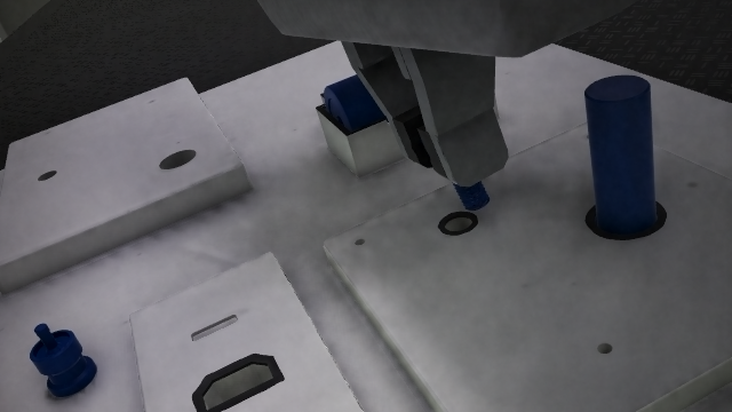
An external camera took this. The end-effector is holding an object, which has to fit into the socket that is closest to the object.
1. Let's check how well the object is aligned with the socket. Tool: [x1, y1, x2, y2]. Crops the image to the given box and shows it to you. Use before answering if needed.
[430, 140, 570, 280]
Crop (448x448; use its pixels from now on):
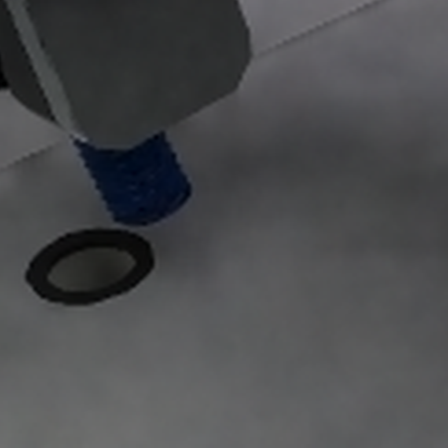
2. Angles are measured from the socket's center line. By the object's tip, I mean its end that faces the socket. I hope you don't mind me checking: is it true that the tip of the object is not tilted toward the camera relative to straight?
No
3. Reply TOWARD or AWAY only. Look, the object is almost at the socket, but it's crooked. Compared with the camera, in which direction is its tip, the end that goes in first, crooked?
TOWARD
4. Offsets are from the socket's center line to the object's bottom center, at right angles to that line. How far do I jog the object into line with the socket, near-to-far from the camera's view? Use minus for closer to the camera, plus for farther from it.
-2.8 mm
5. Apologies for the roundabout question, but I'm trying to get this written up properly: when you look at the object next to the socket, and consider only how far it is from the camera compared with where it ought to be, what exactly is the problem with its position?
It's too far from the camera
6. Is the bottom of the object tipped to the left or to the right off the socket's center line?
right
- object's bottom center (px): (152, 204)
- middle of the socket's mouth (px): (90, 265)
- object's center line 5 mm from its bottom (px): (131, 163)
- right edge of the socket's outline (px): (135, 256)
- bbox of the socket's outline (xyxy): [45, 239, 134, 291]
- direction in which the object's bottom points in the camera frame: [0.47, 0.80, 0.37]
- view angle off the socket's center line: 56 degrees
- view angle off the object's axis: 64 degrees
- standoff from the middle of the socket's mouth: 3.6 mm
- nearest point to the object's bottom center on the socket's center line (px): (83, 235)
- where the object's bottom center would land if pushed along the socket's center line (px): (159, 235)
